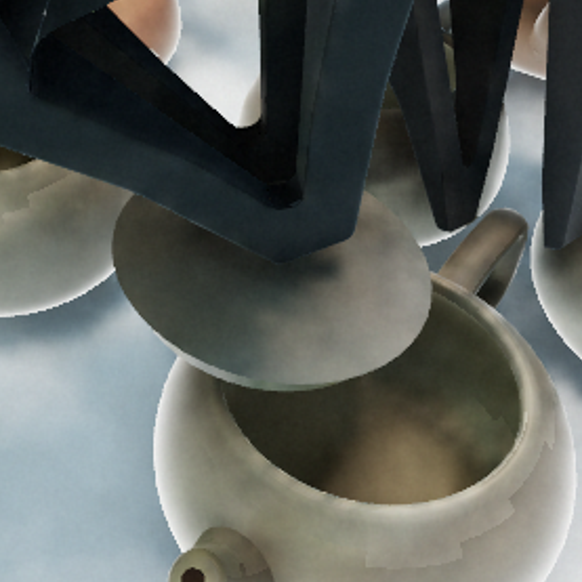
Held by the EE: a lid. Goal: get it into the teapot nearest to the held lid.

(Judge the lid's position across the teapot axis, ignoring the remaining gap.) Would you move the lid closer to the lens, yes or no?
Yes
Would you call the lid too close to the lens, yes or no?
No
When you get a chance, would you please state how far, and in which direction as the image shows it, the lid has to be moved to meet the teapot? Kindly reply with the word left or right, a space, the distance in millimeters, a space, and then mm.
right 20.0 mm
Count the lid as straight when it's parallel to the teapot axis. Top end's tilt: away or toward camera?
away
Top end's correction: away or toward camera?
toward
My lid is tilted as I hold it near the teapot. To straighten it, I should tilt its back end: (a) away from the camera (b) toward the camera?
b
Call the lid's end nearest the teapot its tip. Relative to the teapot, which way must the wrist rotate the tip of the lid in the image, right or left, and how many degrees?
Right, 9.5 degrees
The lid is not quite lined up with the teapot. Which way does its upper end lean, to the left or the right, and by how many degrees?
To the right, 9.5°
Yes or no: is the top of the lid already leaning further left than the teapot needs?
no
